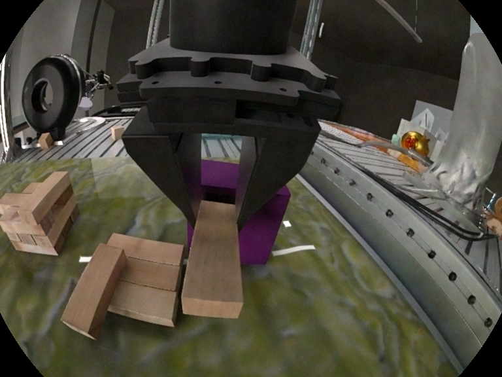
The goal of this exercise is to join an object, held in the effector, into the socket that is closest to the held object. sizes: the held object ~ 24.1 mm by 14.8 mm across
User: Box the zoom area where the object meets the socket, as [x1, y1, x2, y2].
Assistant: [90, 167, 300, 377]
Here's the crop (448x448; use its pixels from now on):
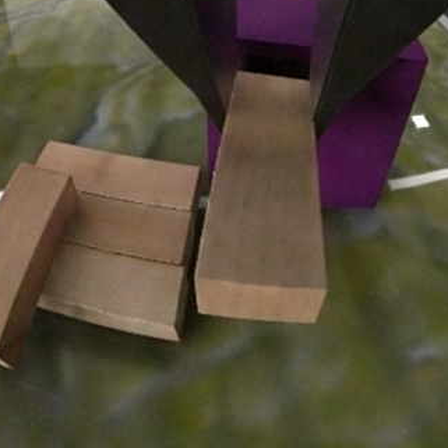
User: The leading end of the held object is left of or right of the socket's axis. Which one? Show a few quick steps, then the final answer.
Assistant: Leading end at [272, 94], socket at [280, 80]
Gap along the axis ≈ 7.7 mm
Pushed straight in, it lands at [273, 81]
Its miss has a component of 6.3 px left
Scale that way ≈ 2.91 px/mm
Offset = 6.3 / 2.91 = 2.2 mm
Answer: left
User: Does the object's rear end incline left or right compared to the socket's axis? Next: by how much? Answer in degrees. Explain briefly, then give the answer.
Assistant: Leading end at [272, 94]
50 mm back along its center line: [263, 211]
If it were straight, that would be at [262, 220]
The difference has a component of 0.9 px right
At about 4.29 px/mm, that's 0.9 / 4.29 = 0.2 mm
Its rear end leans asin(0.2 / 50) = 0° that way
Answer: 0°
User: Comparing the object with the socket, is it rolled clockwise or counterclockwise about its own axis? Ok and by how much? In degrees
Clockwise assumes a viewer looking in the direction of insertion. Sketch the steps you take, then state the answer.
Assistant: Across its leading end, its midline runs from [236, 89] to [308, 99]
Matched to the socket, that would run from [235, 90] to [308, 98]
So it's rolled about 2° clockwise
Answer: clockwise, 2°
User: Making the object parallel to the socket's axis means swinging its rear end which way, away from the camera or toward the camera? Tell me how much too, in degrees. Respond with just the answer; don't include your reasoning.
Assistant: away, 4°
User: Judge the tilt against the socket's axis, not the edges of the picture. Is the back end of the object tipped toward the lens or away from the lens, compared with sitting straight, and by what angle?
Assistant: Toward the lens, 4°
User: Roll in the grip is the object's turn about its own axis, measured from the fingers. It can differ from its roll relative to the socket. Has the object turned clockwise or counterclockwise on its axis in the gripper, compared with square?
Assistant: clockwise
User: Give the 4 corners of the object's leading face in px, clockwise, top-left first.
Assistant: [237, 70], [312, 80], [305, 117], [234, 108]
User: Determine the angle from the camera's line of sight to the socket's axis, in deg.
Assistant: 35°
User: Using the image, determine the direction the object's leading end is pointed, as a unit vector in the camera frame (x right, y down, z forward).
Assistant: [-0.10, -0.44, 0.89]
